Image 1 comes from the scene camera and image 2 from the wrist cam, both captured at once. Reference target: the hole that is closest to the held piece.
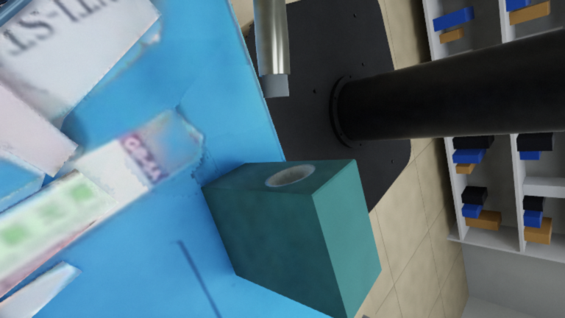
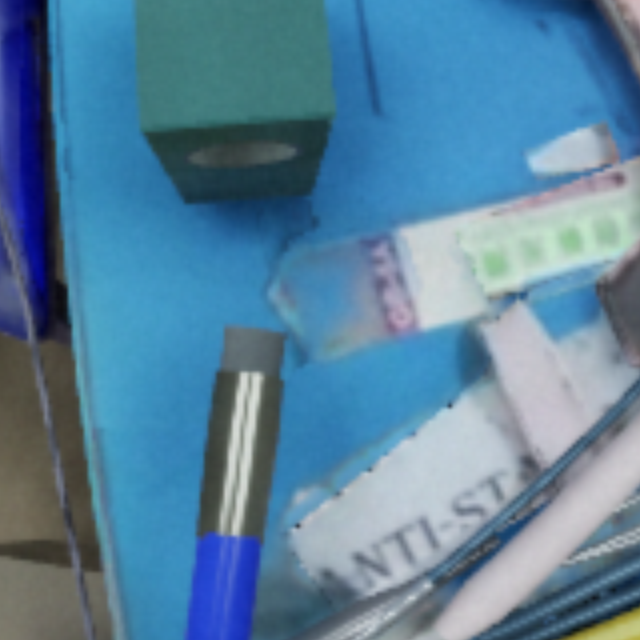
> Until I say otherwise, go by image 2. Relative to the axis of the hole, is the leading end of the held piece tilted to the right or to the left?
right
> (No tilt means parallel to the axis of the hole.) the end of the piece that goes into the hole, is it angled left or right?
right
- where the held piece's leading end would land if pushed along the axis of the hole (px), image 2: (242, 148)
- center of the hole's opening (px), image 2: (243, 155)
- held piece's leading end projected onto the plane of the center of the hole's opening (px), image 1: (299, 175)
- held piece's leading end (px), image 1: (276, 96)
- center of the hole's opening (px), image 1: (289, 174)
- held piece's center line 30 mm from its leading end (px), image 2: (228, 554)
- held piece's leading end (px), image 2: (255, 330)
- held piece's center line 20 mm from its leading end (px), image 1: (270, 22)
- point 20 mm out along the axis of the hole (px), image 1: (271, 115)
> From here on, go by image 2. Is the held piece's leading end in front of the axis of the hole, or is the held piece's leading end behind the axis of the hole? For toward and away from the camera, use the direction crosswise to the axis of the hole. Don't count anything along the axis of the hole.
in front
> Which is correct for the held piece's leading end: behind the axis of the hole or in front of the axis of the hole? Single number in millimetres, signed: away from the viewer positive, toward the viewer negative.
-4.2
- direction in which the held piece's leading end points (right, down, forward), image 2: [0.12, -0.98, 0.18]
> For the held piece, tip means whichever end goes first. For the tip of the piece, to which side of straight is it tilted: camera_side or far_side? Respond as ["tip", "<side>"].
["tip", "far_side"]
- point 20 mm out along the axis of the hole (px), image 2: (253, 296)
